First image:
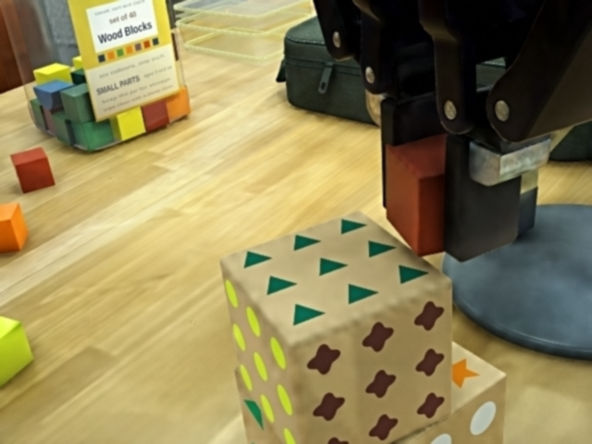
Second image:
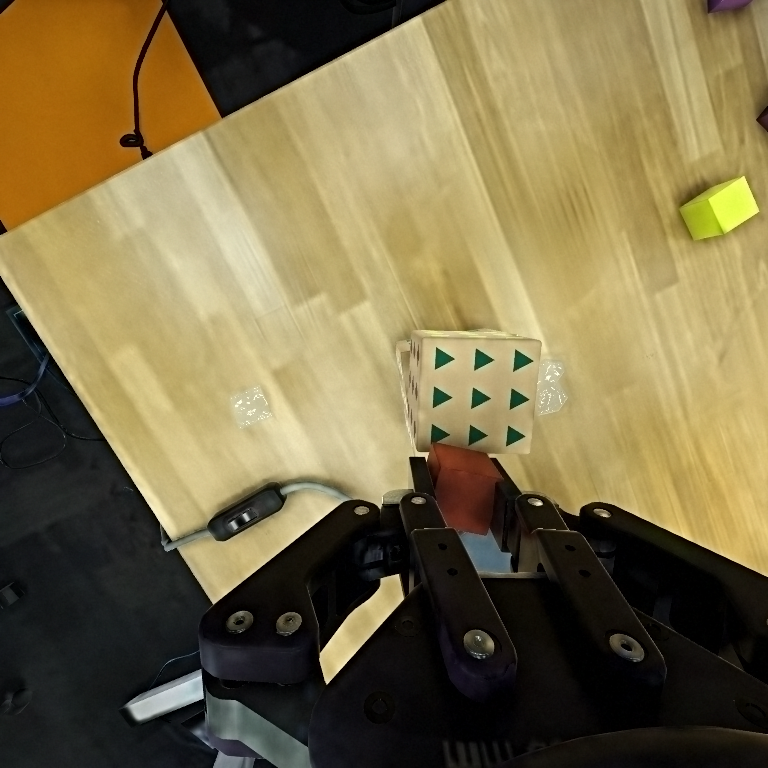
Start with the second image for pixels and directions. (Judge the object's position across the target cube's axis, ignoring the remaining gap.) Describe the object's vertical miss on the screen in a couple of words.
Too far down
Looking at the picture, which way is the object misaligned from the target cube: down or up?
Down
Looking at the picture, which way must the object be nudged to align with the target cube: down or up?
Up
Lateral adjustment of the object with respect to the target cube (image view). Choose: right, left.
Right
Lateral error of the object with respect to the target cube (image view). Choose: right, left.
Left
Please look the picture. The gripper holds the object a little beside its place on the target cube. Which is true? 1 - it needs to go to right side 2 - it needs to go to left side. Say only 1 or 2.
1
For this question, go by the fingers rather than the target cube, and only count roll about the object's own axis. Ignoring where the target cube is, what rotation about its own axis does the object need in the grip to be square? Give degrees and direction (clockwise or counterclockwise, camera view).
12° counterclockwise
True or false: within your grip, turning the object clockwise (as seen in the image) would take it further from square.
True
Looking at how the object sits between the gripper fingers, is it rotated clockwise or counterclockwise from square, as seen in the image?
Clockwise
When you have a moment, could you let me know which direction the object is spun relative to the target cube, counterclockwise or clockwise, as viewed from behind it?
Clockwise
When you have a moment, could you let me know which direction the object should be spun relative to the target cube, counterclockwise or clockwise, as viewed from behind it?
Counterclockwise
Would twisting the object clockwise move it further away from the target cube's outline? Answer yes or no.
Yes
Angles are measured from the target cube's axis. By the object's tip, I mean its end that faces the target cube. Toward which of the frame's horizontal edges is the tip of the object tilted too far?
Toward the top edge
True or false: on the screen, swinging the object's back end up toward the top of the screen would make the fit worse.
False
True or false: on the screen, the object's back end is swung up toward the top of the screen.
False
